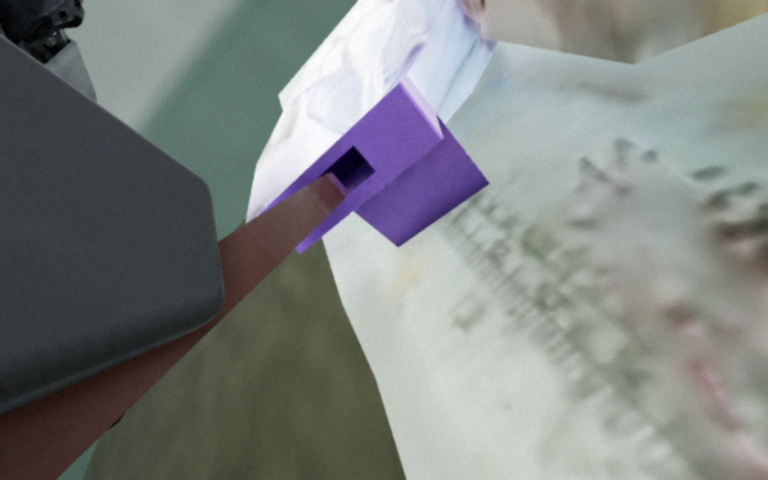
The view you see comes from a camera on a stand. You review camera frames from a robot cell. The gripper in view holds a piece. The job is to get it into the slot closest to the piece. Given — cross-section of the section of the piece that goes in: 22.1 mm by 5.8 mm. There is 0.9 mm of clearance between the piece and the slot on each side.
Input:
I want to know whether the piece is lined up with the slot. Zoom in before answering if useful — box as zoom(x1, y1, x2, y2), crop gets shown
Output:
zoom(0, 60, 420, 480)
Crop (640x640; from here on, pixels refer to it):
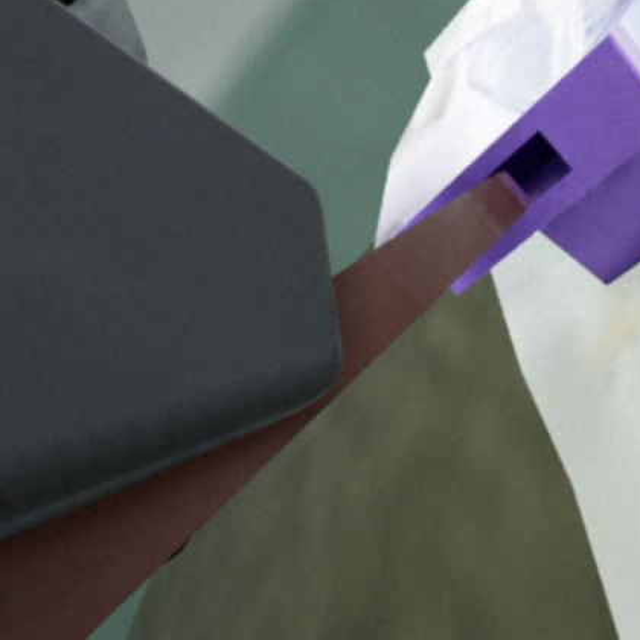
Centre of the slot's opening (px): [500, 198]
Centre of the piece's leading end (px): [495, 207]
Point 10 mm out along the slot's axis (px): [482, 222]
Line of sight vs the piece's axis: 29.6°
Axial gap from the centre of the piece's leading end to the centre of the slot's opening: 4 mm
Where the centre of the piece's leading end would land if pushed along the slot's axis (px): [500, 199]
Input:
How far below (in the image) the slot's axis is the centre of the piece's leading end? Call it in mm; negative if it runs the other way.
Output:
0
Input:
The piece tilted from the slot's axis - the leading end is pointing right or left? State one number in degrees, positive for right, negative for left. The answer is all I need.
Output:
7.9
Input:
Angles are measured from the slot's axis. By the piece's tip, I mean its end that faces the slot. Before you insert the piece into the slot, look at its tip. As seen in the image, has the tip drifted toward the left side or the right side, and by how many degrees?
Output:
The right side, 7.9 degrees
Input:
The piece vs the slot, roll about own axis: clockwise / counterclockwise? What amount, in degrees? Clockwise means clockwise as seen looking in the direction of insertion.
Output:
Counterclockwise, 0.4°
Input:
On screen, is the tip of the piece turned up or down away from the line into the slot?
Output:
down
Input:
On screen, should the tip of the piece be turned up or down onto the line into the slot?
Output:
up
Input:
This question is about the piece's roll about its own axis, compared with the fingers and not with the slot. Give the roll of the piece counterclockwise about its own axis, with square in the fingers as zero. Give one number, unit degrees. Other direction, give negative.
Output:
0.6
